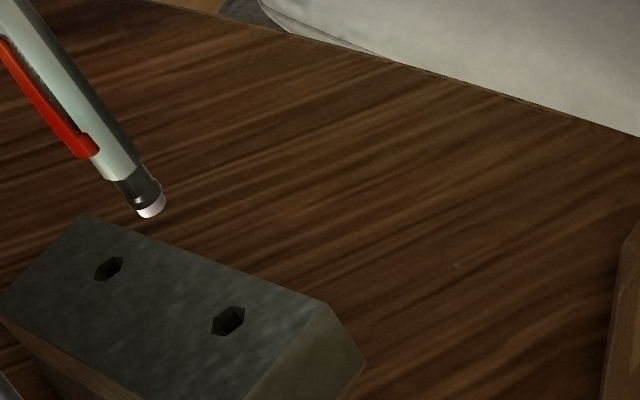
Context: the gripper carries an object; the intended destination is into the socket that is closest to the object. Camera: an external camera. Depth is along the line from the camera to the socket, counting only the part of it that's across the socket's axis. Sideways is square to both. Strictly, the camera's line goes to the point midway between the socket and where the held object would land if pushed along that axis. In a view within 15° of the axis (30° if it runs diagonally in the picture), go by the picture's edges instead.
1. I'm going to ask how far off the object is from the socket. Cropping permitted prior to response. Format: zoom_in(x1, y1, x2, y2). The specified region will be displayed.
zoom_in(20, 60, 340, 380)
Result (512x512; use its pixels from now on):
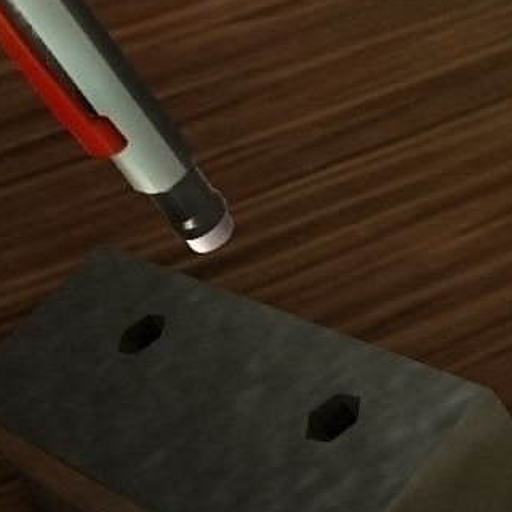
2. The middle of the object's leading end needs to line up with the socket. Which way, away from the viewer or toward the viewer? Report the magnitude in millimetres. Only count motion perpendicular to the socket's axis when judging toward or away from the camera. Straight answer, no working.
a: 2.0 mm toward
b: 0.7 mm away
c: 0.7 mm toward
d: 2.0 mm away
d
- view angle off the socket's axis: 54°
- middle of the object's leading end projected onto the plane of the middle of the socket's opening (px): (350, 414)
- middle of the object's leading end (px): (214, 237)
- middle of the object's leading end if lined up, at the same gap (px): (196, 241)
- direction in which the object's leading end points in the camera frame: [0.44, 0.70, 0.56]
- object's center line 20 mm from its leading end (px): (130, 124)
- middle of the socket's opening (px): (333, 417)
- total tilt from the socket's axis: 1°
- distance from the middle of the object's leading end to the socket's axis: 3.0 mm
